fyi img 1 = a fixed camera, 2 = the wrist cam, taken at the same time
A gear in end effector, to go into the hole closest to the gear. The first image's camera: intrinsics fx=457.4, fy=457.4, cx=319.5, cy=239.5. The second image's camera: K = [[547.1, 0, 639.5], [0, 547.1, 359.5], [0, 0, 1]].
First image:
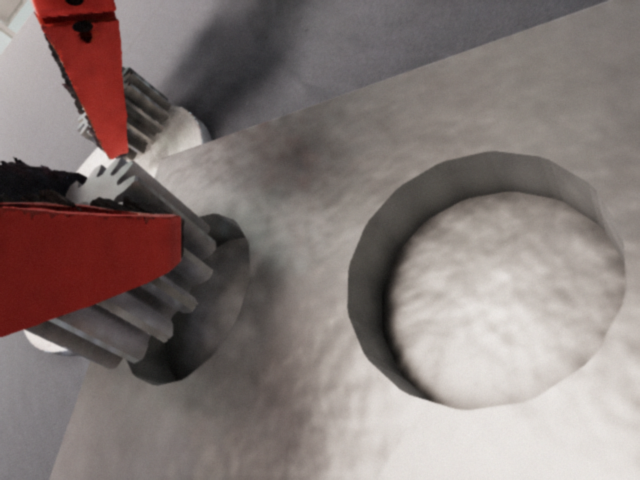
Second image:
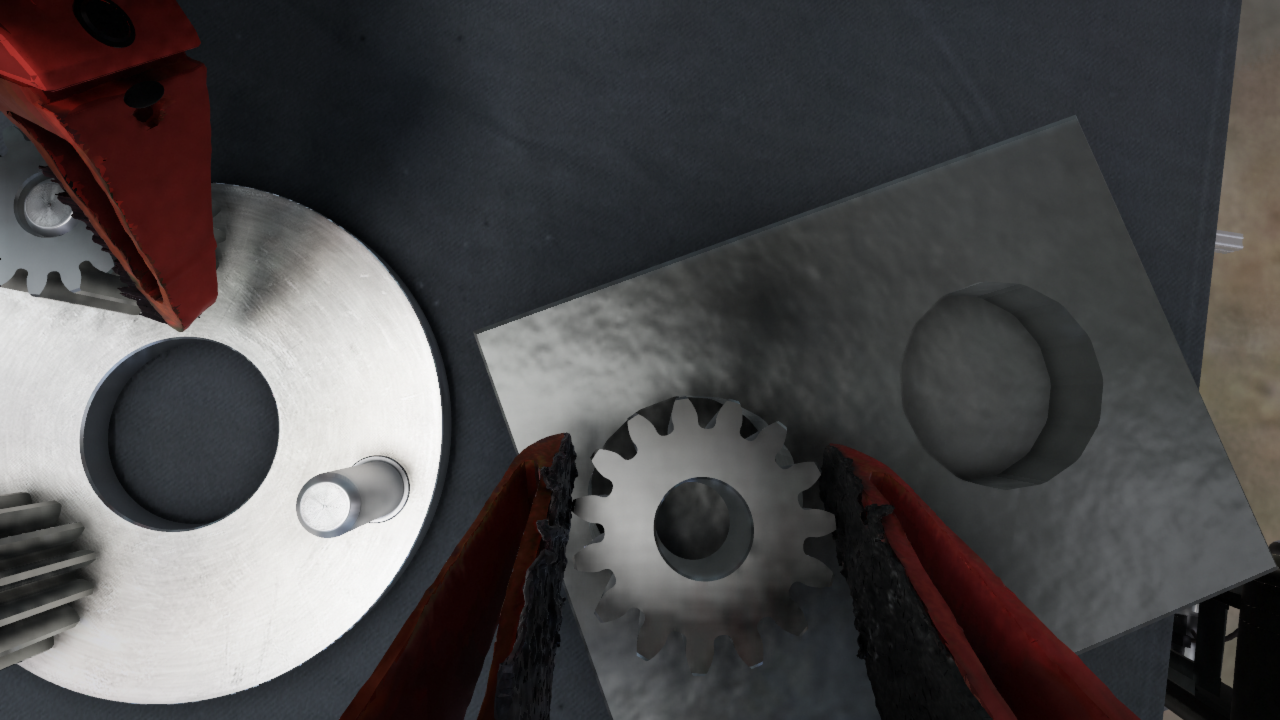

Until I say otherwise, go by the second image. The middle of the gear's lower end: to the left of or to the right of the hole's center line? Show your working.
Leading end at (692,520), hole at (695,503)
Gap along the axis ≈ 7.4 mm
Pushed straight in, it lands at (687,512)
Its miss has a component of 8.1 px left
Scale that way ≈ 4.62 px/mm
Offset = 8.1 / 4.62 = 1.8 mm
=> left
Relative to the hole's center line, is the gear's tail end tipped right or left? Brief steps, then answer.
Leading end at (692,520)
20 mm back along its center line: (700,526)
If it were straight, that would be at (707,545)
The difference has a component of 6.7 px left
At about 6.0 px/mm, that's 6.7 / 6.0 = 1.1 mm
Its tail end leans asin(1.1 / 20) = 3° that way, so its leading end points right
=> left
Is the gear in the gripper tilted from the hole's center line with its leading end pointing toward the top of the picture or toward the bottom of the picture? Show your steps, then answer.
Leading end at (692,520)
20 mm back along its center line: (700,526)
If it were straight, that would be at (707,545)
The difference has a component of 18.7 px toward the top of the picture
At about 6.17 px/mm, that's 18.7 / 6.17 = 3.0 mm
Its tail end leans asin(3.0 / 20) = 9° that way, so its leading end points toward the bottom of the picture
=> down
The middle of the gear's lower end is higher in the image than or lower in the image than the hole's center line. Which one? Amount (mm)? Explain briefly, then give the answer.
Leading end at (692,520), hole at (695,503)
Gap along the axis ≈ 7.4 mm
Pushed straight in, it lands at (687,512)
Its miss has a component of 9.4 px toward the bottom of the picture
Scale that way ≈ 4.73 px/mm
Offset = 9.4 / 4.73 = 2.0 mm
=> lower, 2.0 mm
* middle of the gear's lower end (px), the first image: (151,288)
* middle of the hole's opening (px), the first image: (181,293)
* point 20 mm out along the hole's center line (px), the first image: (115,263)
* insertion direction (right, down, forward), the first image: [0.55, 0.42, 0.72]
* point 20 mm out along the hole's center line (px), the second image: (710,523)
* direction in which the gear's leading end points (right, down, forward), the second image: [0.02, 0.23, 0.97]
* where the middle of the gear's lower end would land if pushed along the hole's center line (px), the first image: (174,298)
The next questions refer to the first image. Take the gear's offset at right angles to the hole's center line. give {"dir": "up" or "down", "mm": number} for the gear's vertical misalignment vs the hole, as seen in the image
{"dir": "down", "mm": 1.9}
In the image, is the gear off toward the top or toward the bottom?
Bottom
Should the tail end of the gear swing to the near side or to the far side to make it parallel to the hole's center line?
near side
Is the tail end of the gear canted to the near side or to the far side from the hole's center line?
far side
